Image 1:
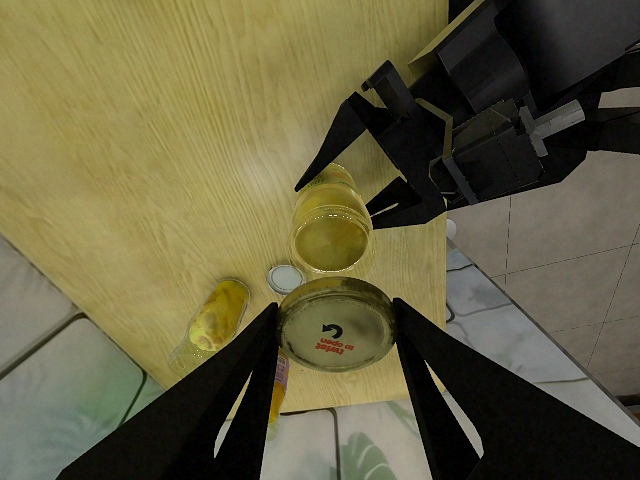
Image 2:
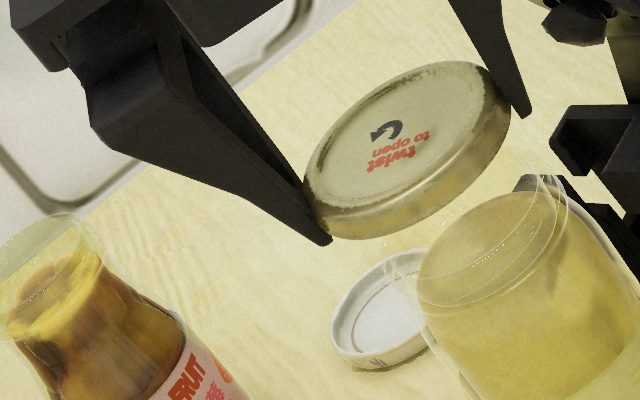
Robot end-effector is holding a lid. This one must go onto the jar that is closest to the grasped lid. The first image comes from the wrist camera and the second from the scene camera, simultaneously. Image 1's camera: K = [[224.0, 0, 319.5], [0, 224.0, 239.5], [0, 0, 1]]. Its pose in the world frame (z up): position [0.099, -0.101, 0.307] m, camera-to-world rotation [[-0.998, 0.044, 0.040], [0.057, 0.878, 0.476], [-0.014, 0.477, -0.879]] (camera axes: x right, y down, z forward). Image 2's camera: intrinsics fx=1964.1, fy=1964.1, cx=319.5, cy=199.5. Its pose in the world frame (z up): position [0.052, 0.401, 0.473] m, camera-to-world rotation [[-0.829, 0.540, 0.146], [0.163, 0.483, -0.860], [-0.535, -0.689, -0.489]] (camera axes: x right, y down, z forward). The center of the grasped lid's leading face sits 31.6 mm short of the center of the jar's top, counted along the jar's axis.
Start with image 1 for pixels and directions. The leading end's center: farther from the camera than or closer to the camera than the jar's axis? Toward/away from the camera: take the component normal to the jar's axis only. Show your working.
Image 1: leading end at [335, 322], jar at [331, 255]
Image 2: leading end at [412, 158], jar at [459, 212]
Let g be the gap along the axis, d the offset away from image 1's camera, and s the offset to the right in image 1
s ≈ -0.1 mm
In image 1 it looks 32.0 mm out along the axis: 0.54 g + 0.84 d = 32.0
In image 2 it looks 17.5 mm out along the axis: 0.85 g - 0.53 d - 0.05 s = 17.5
Solving: g = 31.6 mm, d = 17.7 mm
So: farther
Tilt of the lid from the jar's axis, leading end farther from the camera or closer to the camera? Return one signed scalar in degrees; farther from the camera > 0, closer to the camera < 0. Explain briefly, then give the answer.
If it were straight, the lid would be seen about 49° from end-on
It's seen about 49° from end-on
Its tail end leans 49 - 49 = 0°
So: 0
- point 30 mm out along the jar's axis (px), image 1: [334, 291]
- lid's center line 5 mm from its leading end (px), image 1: [336, 331]
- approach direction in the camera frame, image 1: [0.01, -0.48, 0.88]
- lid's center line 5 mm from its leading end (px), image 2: [402, 144]
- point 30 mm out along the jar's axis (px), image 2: [400, 131]
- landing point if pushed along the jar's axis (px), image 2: [476, 245]
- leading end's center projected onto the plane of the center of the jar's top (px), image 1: [333, 280]
